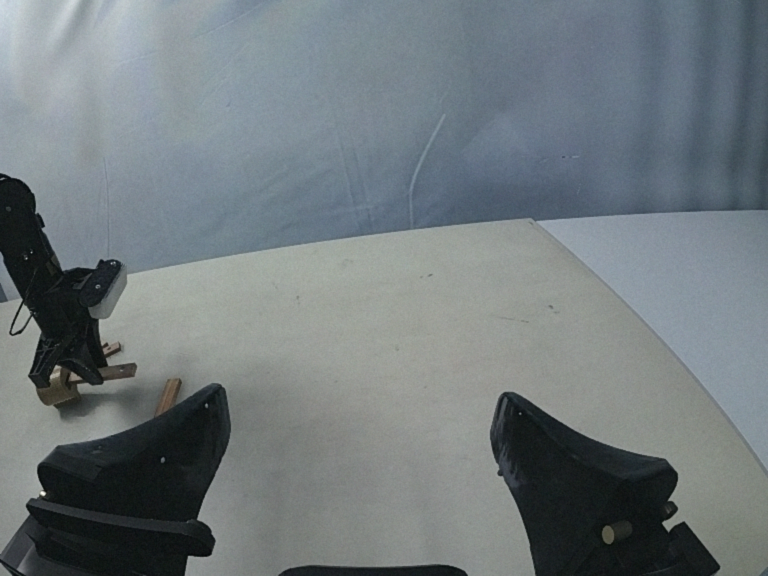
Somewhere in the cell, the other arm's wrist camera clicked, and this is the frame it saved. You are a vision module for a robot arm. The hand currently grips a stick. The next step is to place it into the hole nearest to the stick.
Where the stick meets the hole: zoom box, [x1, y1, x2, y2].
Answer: [10, 330, 110, 430]
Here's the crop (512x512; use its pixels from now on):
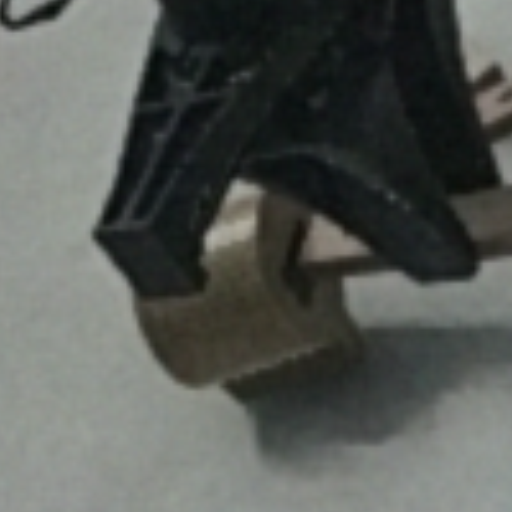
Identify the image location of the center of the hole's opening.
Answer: [302, 264]
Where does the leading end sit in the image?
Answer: [313, 246]
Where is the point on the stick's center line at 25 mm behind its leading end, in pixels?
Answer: [380, 237]
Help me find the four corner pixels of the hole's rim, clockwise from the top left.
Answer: [297, 216], [323, 253], [307, 313], [280, 276]
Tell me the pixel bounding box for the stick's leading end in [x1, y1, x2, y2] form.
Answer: [294, 211, 331, 282]
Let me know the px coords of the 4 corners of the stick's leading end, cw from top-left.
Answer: [316, 211], [331, 230], [310, 282], [294, 263]
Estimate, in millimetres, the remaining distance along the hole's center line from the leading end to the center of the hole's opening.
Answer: 5 mm
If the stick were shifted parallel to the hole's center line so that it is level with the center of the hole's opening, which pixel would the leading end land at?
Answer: [298, 251]
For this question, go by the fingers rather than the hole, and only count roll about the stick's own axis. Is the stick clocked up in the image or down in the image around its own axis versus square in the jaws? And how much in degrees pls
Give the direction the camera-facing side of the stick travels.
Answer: Hard to tell from this view: probably between 14° up and 20° down. A closer look or another angle would help.
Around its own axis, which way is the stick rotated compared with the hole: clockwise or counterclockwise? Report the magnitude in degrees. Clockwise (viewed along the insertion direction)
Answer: Unclear from this view: probably between 16° clockwise and 18° counterclockwise. I'd look again from closer, or from another side.
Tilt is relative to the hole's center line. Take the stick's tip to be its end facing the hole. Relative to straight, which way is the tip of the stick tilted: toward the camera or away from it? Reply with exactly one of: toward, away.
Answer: away
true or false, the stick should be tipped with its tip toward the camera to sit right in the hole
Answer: true
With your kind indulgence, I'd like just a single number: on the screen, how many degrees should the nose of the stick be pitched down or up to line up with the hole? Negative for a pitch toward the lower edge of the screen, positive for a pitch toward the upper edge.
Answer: -8°
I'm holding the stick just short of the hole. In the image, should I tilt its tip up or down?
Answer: Down
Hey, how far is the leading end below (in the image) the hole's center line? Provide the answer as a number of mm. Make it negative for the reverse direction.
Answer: -3
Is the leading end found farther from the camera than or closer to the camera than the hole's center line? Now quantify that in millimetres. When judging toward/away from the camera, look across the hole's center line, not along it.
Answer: Unclear from this view: probably between 10 mm closer and 3 mm farther. A closer look or another angle would help.
